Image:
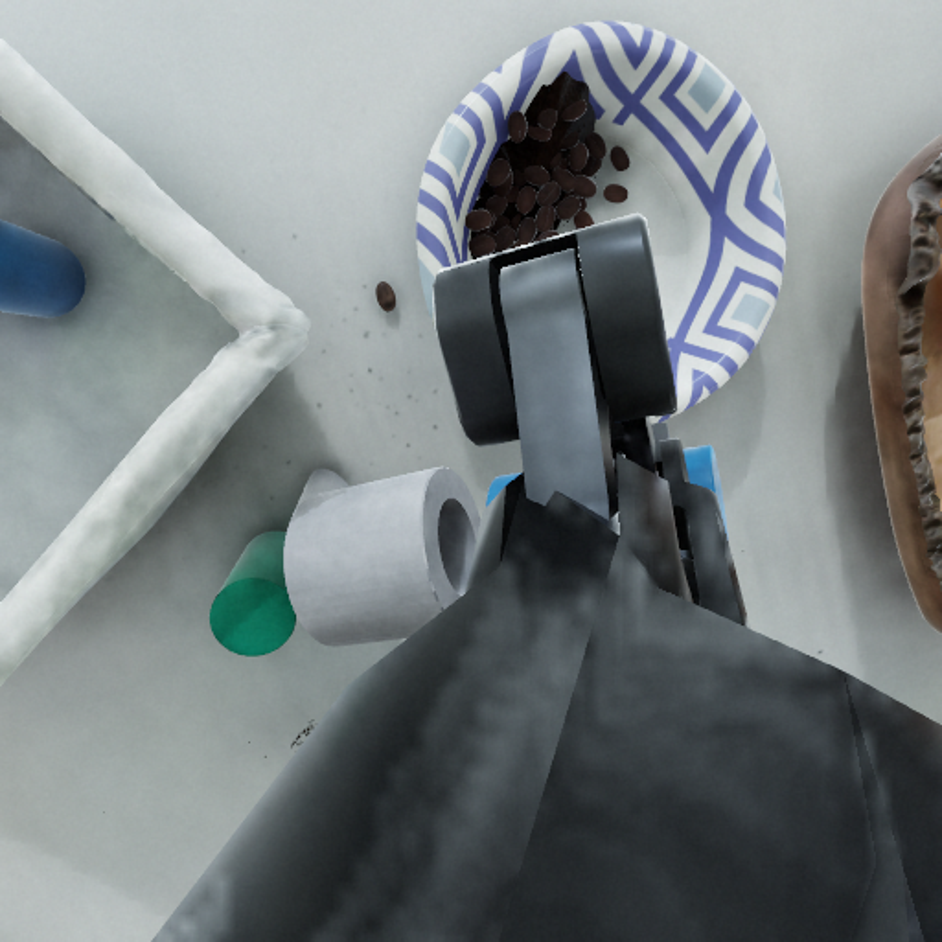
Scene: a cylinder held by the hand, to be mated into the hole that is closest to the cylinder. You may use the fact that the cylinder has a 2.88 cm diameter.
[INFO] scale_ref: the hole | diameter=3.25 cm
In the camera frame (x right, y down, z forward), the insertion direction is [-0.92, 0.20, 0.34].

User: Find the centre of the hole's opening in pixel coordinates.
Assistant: x=459, y=546

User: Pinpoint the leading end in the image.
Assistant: x=505, y=523

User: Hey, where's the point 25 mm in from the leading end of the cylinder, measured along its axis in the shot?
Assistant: x=587, y=514

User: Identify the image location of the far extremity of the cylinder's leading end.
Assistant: x=522, y=521

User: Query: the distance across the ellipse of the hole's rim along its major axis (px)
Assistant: 100

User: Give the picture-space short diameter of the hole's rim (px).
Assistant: 37

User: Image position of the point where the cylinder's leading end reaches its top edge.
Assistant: x=499, y=476

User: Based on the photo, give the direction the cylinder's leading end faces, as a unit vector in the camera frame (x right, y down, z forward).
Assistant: [-0.90, 0.14, 0.42]

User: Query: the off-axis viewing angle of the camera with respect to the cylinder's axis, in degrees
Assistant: 68

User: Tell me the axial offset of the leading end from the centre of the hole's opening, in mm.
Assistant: 21

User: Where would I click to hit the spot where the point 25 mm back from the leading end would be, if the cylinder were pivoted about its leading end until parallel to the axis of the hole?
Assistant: x=587, y=508

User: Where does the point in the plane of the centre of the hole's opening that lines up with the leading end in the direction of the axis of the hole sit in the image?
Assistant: x=443, y=534

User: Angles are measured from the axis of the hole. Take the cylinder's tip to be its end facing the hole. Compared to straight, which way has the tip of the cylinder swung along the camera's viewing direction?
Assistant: Away from the camera

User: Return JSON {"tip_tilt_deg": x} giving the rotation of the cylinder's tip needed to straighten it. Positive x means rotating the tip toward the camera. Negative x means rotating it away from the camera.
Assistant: {"tip_tilt_deg": 5}

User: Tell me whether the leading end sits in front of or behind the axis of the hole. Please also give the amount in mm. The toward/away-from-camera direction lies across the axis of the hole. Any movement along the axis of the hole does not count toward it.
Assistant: 12 mm in front

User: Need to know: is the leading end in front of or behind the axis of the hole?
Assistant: In front

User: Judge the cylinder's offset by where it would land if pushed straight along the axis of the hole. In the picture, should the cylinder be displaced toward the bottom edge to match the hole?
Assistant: Yes
